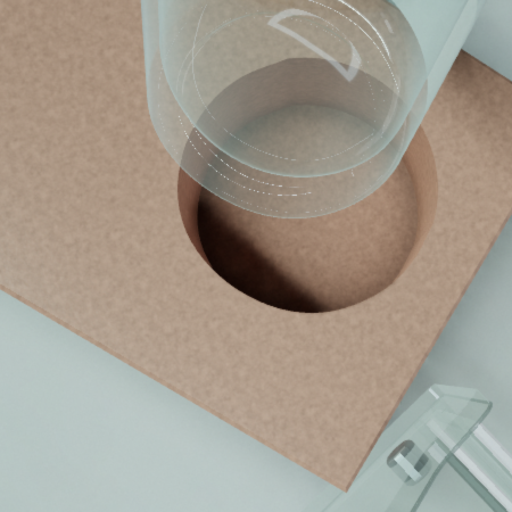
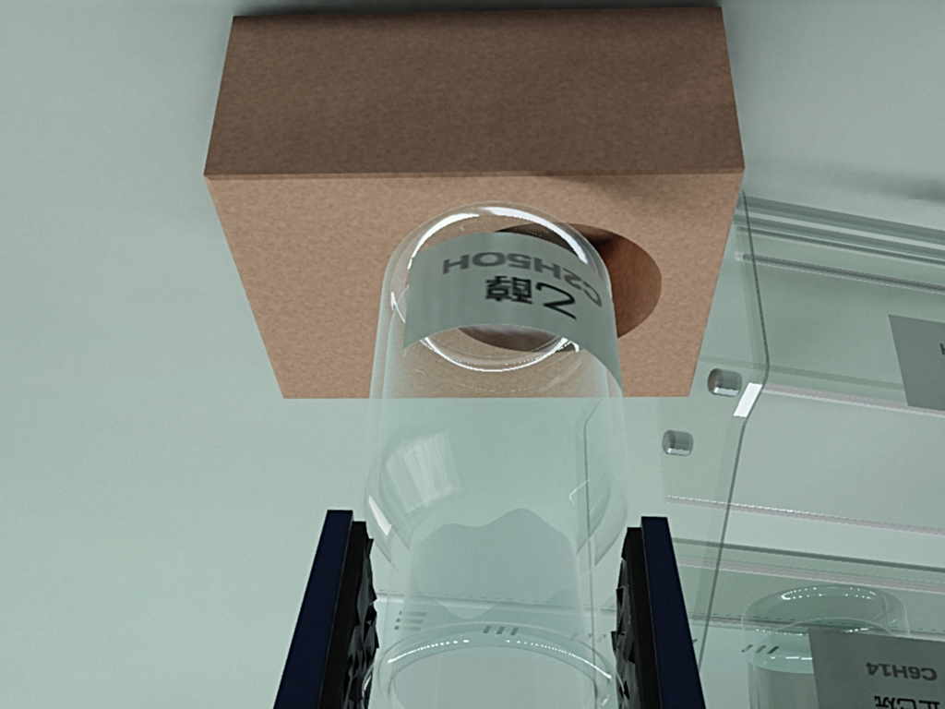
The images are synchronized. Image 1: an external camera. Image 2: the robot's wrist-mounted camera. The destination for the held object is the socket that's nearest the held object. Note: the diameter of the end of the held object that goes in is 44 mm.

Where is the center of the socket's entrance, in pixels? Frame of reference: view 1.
(309, 185)
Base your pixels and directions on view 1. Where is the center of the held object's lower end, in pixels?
(283, 102)
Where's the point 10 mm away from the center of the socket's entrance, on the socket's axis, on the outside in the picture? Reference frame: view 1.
(310, 171)
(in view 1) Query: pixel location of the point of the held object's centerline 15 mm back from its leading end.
(294, 51)
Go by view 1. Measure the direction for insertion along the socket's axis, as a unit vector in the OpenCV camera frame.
[-0.12, 0.05, 0.99]
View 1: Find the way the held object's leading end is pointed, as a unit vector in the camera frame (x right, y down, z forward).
[-0.25, 0.26, 0.93]
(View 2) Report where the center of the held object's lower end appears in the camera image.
(495, 290)
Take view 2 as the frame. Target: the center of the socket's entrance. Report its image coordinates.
(548, 293)
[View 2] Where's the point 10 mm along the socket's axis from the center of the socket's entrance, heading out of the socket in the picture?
(549, 335)
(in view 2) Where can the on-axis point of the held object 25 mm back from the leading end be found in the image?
(494, 381)
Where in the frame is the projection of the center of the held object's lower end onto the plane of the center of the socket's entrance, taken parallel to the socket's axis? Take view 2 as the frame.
(495, 268)
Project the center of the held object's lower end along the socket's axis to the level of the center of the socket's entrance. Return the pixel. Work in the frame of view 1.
(284, 112)
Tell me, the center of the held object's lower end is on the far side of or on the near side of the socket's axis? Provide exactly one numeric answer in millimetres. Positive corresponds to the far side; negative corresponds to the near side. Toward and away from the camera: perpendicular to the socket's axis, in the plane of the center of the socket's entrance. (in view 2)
-8.7
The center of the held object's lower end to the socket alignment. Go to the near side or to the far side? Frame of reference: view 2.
Far side
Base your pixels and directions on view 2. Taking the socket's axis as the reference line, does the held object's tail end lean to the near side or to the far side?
Near side
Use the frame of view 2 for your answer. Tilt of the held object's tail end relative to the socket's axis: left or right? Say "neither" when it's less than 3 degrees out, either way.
neither
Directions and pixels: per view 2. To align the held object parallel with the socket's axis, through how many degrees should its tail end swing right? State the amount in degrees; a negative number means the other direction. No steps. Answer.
0
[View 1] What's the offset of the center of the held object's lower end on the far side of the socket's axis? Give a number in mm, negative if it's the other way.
13.0
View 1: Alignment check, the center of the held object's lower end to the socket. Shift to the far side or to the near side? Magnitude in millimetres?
13.0 mm to the near side
